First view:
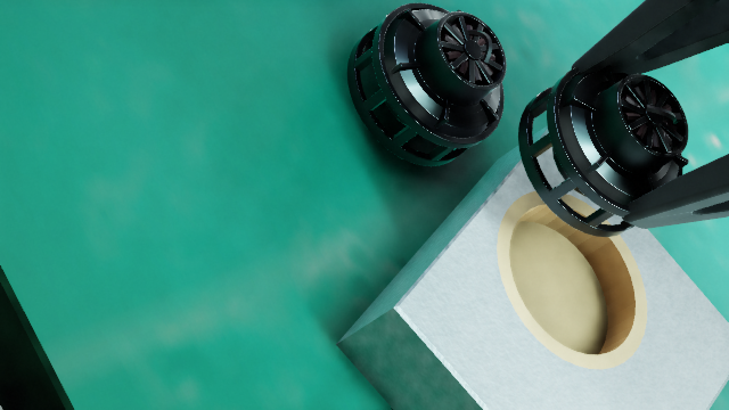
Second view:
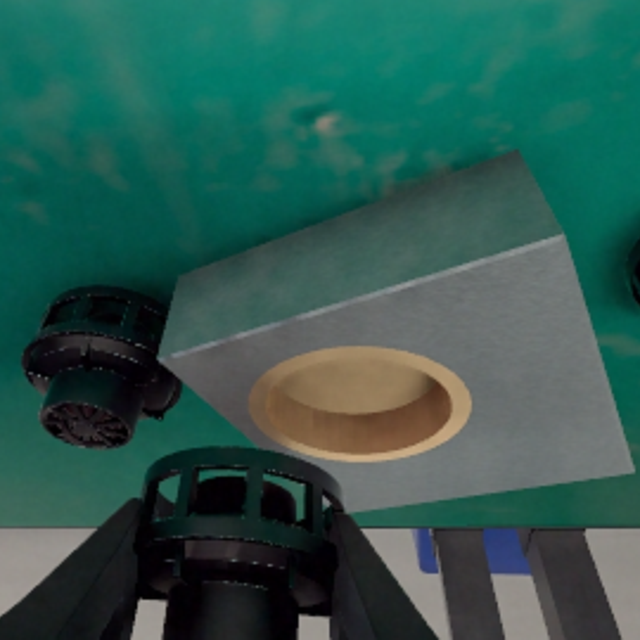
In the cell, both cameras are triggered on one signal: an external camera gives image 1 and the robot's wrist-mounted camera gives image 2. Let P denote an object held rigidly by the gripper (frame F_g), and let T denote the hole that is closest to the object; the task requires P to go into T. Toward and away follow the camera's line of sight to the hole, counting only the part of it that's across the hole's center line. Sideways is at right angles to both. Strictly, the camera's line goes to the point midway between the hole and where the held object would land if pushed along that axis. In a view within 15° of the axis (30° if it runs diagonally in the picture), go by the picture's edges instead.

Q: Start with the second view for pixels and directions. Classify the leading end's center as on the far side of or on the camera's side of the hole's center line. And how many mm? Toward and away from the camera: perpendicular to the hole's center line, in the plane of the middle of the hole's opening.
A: far side, 0.6 mm
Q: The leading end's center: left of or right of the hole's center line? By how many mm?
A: left, 22.8 mm
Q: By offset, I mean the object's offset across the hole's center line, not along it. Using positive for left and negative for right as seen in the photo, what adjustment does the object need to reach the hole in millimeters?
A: -22.8 mm
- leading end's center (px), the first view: (581, 163)
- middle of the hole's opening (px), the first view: (573, 278)
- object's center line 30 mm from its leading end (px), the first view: (665, 107)
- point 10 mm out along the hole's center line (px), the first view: (600, 262)
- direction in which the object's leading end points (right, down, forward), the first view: [-0.57, 0.41, 0.71]
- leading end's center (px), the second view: (243, 490)
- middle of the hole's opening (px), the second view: (356, 411)
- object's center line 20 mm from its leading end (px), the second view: (231, 619)
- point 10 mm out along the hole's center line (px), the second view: (360, 458)
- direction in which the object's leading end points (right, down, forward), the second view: [0.07, -0.66, 0.75]
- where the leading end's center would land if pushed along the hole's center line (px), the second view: (251, 408)
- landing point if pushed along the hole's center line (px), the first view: (536, 193)
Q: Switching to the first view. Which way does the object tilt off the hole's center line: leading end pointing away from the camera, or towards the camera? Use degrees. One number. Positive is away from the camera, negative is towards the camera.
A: 0.9
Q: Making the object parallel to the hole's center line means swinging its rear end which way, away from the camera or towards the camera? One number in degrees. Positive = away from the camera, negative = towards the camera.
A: 0.9
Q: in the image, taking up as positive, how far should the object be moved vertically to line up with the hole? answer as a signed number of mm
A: -22.2 mm
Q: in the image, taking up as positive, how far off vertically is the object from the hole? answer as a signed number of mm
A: +22.2 mm
